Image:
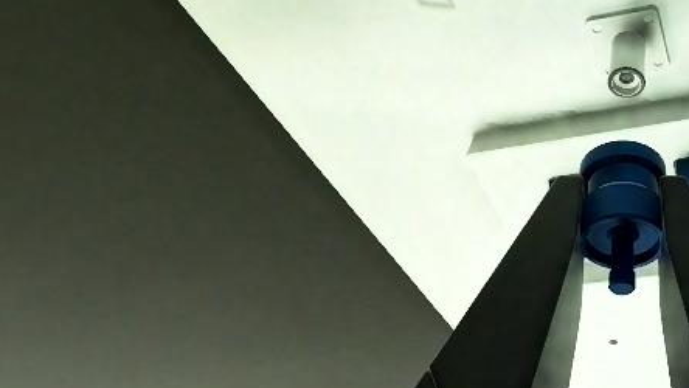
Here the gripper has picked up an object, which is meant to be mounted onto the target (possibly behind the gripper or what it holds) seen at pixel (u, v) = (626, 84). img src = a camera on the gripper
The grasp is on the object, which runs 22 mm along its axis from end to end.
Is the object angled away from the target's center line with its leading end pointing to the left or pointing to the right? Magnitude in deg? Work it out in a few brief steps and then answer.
Leading end at [622, 169]
20 mm back along its center line: [621, 273]
If it were straight, that would be at [617, 273]
The difference has a component of 3.5 px to the right
At about 7.11 px/mm, that's 3.5 / 7.11 = 0.5 mm
Its back end leans asin(0.5 / 20) = 1° that way, so its leading end points to the left
Answer: Left, 1°
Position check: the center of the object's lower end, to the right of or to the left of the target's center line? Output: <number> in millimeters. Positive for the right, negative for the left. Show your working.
Leading end at [622, 169], target at [626, 84]
Gap along the axis ≈ 29.0 mm
Pushed straight on, it lands at [627, 71]
Its miss has a component of 0.9 px to the right
Scale that way ≈ 4.59 px/mm
Offset = 0.9 / 4.59 = 0.2 mm
Answer: 0.2
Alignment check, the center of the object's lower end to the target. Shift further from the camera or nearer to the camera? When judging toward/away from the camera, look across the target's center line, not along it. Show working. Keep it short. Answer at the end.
Leading end at [622, 169], target at [626, 84]
Gap along the axis ≈ 29.0 mm
Pushed straight on, it lands at [627, 71]
Its miss has a component of 12.5 px nearer to the camera
Scale that way ≈ 3.71 px/mm
Offset = 12.5 / 3.71 = 3.4 mm
Answer: Further
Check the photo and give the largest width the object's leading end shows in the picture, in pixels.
86 px
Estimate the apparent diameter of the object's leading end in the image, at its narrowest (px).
59 px
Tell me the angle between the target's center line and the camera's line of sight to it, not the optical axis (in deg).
37°
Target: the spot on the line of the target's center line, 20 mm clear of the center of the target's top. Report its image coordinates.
[623, 147]
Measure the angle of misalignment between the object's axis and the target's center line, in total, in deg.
1°
